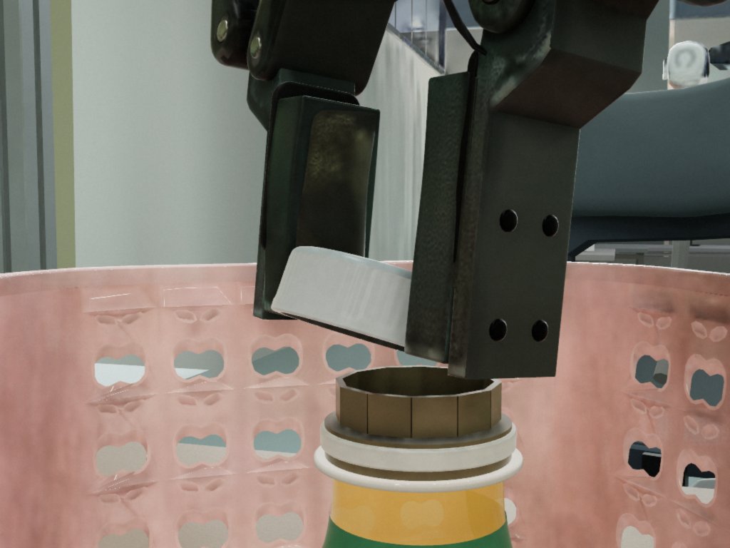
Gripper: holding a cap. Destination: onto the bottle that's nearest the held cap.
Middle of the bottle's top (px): (417, 379)
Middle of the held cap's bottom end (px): (367, 338)
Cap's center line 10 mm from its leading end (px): (382, 288)
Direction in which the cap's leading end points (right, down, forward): [-0.29, 0.95, -0.10]
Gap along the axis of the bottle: 9.4 mm
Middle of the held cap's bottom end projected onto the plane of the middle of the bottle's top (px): (367, 387)

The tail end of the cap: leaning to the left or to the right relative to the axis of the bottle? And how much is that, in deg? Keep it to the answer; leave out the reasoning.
Right, 16°

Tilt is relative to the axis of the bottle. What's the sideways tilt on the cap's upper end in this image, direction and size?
Right, 16°

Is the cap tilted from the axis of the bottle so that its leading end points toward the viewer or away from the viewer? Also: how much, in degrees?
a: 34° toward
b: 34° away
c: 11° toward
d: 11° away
c

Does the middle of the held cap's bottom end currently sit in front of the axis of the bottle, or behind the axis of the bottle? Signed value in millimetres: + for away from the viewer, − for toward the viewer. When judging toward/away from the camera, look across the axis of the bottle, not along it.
-7.5

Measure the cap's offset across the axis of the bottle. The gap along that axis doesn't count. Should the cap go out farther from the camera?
Yes

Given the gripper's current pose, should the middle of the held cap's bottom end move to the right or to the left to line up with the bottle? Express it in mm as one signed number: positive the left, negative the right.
-9.9

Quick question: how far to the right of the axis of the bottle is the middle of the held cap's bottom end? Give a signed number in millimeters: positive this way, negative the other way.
-9.9
